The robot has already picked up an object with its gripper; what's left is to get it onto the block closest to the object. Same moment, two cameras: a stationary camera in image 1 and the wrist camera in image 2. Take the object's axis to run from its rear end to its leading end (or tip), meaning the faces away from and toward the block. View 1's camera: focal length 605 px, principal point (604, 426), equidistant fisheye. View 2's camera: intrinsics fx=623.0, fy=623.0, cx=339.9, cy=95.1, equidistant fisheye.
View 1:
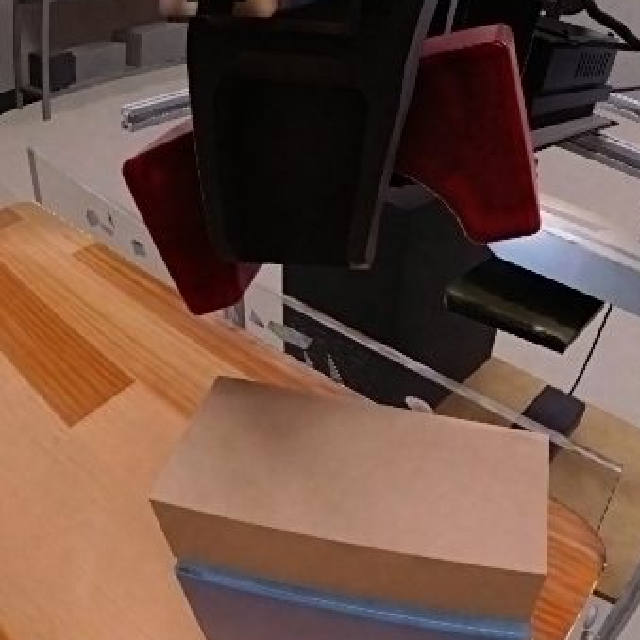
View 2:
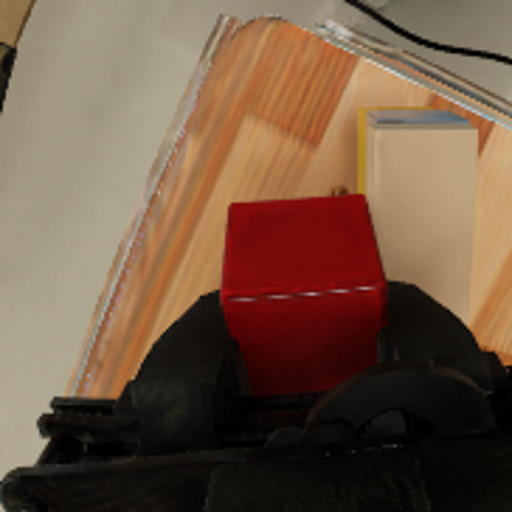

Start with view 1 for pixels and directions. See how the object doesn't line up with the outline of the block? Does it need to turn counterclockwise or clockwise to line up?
clockwise
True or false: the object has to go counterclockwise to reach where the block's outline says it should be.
False.
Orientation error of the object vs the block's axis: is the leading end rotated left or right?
Right
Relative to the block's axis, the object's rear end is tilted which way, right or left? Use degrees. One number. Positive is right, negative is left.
-22.2
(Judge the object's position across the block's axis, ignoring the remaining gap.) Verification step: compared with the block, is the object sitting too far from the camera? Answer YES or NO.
YES
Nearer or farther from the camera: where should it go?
nearer
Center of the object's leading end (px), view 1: (366, 236)
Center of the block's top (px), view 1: (357, 464)
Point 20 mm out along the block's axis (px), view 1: (359, 358)
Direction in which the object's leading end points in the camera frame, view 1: [0.10, 0.72, 0.69]
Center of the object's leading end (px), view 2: (308, 294)
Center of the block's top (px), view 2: (424, 236)
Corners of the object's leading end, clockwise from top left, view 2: (227, 199), (365, 188), (372, 365), (263, 374)
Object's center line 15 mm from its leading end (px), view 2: (311, 340)
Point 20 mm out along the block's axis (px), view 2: (439, 259)
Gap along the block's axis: 0.0211 m
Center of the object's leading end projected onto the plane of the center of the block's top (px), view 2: (307, 266)
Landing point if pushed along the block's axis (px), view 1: (359, 335)
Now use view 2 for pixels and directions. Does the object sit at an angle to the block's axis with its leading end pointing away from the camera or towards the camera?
Towards
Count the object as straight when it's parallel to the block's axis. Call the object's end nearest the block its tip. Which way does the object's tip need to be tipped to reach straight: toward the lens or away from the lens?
Away from the lens, by 21.9°.
